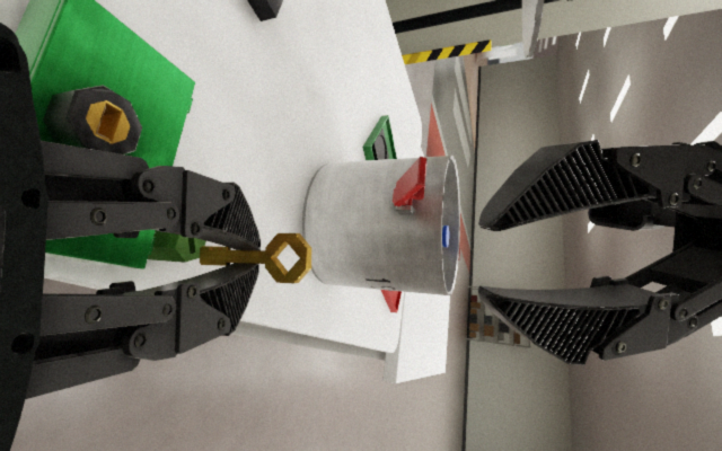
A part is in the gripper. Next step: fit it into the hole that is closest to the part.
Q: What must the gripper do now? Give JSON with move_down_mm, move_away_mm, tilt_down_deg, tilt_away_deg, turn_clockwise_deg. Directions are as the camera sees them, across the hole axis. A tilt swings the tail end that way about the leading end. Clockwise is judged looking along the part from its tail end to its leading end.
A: {"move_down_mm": -6.6, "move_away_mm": -2.9, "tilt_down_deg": 2, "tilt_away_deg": 1, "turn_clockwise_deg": -13}
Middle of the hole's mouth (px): (191, 243)
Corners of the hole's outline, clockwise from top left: (187, 234), (193, 233), (195, 252), (190, 254)
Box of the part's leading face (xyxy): [198, 246, 202, 264]
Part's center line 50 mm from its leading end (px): (269, 257)
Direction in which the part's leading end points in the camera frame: [-0.92, 0.01, 0.38]
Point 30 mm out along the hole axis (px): (231, 245)
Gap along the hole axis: 4.5 mm
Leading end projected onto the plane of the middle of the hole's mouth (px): (194, 254)
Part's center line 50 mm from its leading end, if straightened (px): (269, 259)
